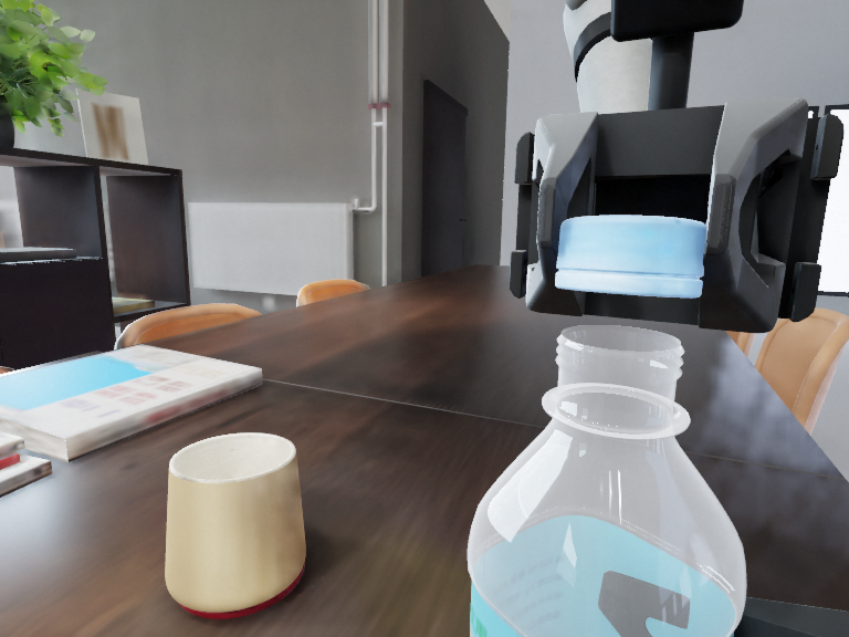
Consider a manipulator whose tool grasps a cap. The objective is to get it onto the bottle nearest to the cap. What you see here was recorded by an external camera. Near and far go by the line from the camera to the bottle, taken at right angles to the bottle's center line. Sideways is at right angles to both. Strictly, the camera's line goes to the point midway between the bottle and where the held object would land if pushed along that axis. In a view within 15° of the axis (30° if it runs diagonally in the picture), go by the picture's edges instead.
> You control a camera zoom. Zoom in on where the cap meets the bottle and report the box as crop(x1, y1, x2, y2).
crop(530, 170, 750, 390)
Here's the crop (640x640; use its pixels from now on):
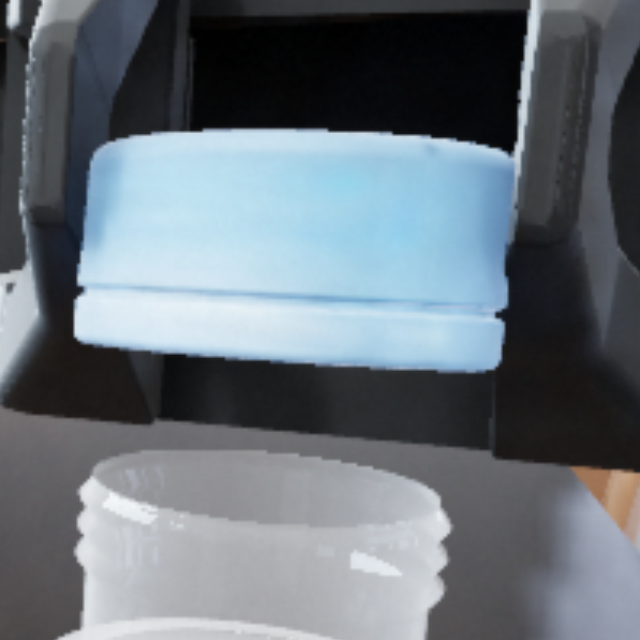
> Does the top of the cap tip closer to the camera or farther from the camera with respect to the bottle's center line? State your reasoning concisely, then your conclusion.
If it were straight, the cap would be seen about 83° from end-on
It's seen about 88° from end-on
Its top leans 88 - 83 = 5° farther from the camera, so its leading end points closer to the camera
Answer: Farther
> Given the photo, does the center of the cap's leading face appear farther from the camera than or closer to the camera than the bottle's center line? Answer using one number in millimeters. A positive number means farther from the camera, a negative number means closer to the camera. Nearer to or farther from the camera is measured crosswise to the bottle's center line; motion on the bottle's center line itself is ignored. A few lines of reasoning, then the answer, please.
Leading end at (275, 354), bottle at (259, 490)
Gap along the axis ≈ 10.4 mm
Pushed straight on, it lands at (264, 485)
Its miss has a component of 6.1 px farther from the camera
Scale that way ≈ 2.61 px/mm
Offset = 6.1 / 2.61 = 2.3 mm
Answer: 2.3
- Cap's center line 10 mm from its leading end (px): (288, 225)
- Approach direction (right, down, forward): [-0.01, 0.98, 0.19]
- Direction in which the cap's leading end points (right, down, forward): [-0.06, 0.99, 0.11]
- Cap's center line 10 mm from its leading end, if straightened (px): (287, 224)
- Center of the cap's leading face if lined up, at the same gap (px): (271, 357)
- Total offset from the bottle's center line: 2.3 mm
